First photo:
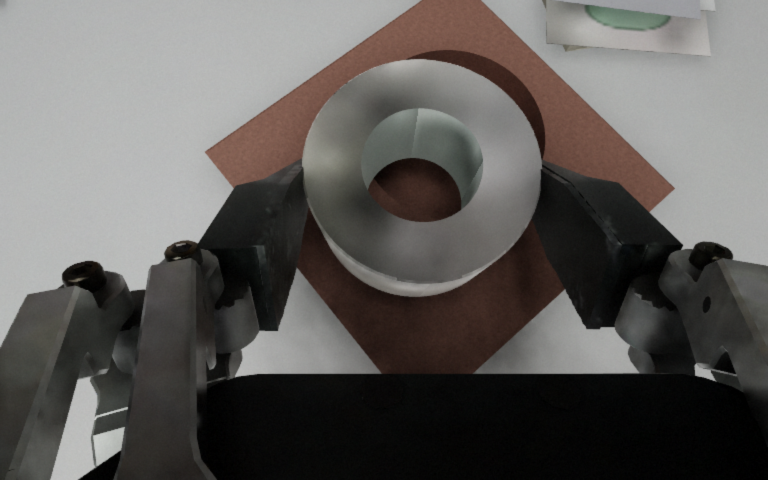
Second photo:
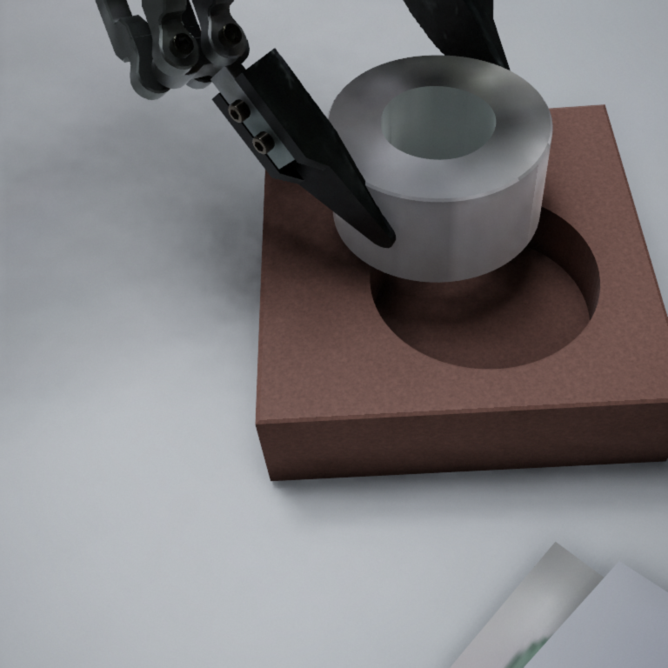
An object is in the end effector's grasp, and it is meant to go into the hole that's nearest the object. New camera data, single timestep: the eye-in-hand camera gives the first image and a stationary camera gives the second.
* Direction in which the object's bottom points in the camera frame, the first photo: [0.00, 0.23, 0.97]
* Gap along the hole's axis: 0.9 mm
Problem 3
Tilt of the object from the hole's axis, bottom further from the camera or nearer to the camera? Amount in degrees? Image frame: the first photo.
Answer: Further, 1°
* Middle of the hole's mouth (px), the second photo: [483, 275]
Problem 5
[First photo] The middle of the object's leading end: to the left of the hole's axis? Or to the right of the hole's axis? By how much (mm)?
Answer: Left, 4.9 mm
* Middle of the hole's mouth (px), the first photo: [452, 131]
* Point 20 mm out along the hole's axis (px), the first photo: [463, 99]
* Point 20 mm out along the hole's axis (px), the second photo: [487, 227]
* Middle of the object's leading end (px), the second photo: [435, 205]
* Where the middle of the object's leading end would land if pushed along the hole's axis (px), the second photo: [435, 208]
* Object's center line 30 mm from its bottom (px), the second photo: [437, 128]
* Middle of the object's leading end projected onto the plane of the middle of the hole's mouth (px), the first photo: [413, 203]
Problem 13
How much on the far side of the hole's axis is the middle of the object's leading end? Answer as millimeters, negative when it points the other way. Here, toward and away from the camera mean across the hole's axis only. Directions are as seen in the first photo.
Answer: -29.8
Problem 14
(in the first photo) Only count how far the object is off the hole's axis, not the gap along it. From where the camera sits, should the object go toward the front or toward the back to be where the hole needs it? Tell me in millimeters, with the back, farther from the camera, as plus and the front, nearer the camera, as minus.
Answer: +29.8 mm
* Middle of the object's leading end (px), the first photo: [413, 202]
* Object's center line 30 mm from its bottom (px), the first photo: [421, 167]
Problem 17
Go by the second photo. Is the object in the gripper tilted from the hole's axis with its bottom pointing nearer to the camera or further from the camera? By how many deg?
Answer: Nearer, 1°
